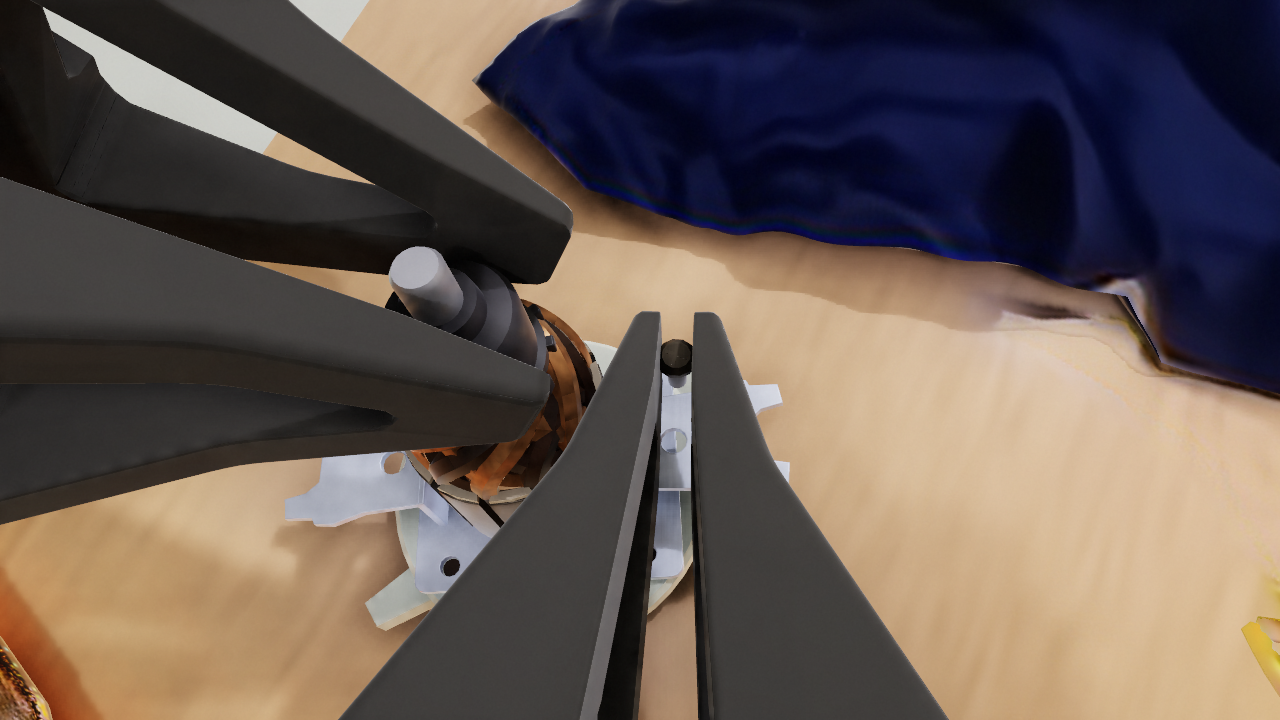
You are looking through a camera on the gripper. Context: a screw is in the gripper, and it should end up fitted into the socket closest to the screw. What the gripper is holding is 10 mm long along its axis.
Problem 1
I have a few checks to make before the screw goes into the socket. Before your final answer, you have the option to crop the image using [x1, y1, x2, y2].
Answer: [590, 290, 780, 480]
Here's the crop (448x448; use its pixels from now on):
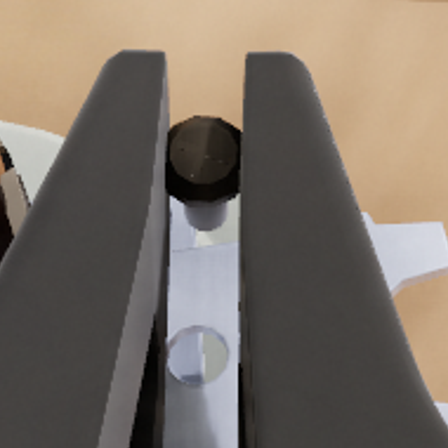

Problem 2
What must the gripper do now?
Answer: Swing the screw's tail end 3° left and 4° to the far side, pivoting on its bottom. Shift the screw 2.4 mm left and 4.1 mm to the near side. Then slide it straight in.
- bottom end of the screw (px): (206, 213)
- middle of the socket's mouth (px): (196, 354)
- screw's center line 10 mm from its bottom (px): (203, 151)
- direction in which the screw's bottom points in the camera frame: [0.06, 0.38, 0.92]
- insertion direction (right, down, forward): [0.11, 0.43, 0.89]
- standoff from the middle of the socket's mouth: 12.8 mm
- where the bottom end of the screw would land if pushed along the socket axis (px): (220, 291)
